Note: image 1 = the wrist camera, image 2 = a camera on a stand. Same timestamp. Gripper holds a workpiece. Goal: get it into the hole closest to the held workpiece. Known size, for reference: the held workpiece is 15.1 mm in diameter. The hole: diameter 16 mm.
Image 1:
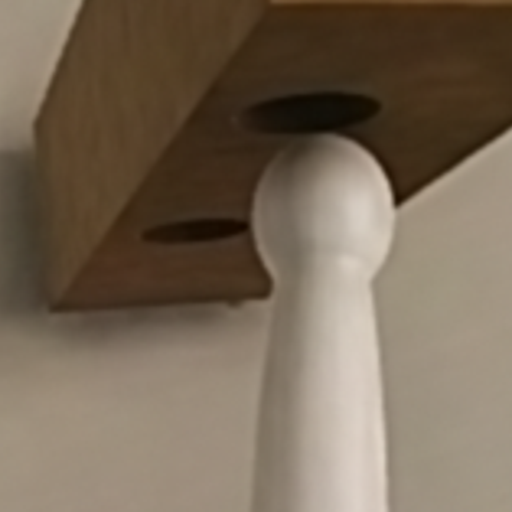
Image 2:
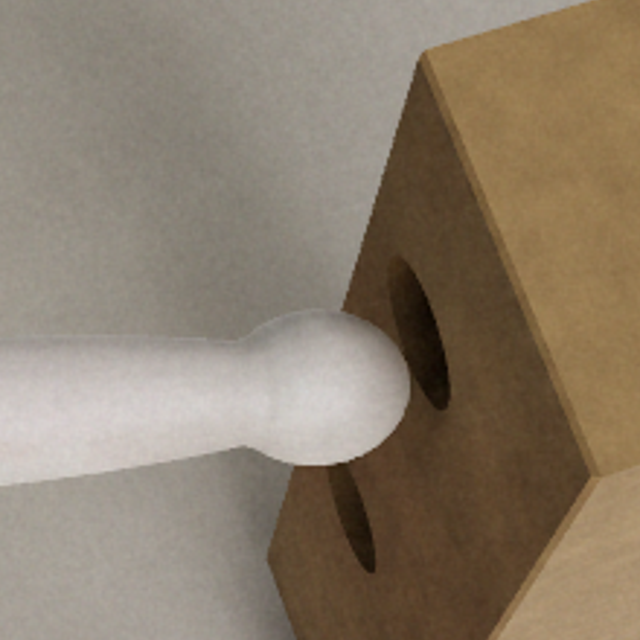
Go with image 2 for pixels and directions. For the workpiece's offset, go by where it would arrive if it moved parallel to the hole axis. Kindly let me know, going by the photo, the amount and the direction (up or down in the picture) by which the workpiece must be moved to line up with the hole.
Up, 4.1 mm
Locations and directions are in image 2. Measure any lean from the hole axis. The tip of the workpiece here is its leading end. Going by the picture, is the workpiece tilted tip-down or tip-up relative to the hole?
tip-down
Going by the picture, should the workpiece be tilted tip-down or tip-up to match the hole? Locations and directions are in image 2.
tip-up
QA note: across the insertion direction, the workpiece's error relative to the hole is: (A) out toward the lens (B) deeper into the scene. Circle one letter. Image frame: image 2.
B
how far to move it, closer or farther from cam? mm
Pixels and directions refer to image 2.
closer, 3.4 mm
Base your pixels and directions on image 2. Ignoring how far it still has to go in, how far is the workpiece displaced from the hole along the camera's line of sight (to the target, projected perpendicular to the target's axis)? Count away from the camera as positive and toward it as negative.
+3.4 mm
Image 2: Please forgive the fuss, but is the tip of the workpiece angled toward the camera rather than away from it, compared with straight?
No
